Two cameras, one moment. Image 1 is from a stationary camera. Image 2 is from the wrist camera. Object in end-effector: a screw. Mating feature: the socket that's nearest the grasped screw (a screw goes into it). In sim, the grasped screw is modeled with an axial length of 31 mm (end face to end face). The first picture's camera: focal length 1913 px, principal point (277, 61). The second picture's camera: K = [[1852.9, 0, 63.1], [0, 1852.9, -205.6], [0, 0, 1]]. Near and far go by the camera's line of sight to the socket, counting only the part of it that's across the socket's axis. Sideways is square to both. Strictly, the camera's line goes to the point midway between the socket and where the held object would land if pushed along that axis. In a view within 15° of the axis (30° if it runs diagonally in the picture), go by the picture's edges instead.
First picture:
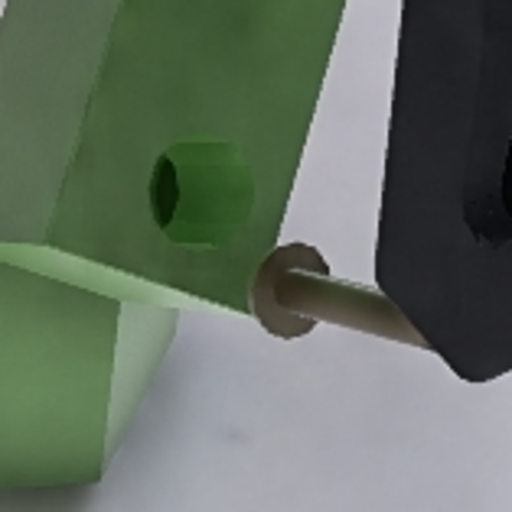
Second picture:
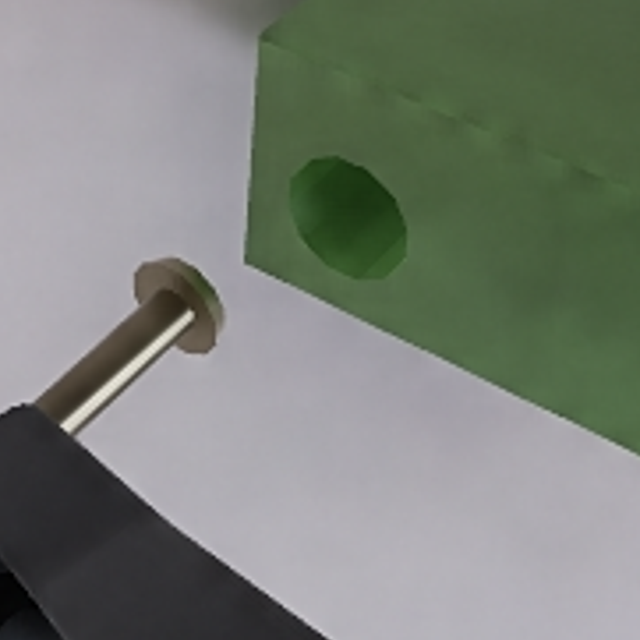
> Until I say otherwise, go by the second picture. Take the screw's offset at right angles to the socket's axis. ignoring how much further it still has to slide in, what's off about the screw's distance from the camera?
it's too far

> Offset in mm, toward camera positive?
-9.0 mm

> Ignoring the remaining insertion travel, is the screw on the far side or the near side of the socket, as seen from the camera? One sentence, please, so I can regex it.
It is on the far side.

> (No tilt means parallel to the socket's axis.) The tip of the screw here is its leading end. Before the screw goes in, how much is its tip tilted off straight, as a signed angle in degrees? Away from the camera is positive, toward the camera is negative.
-8.0°

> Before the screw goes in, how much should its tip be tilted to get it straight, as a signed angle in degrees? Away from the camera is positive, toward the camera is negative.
+8.0°
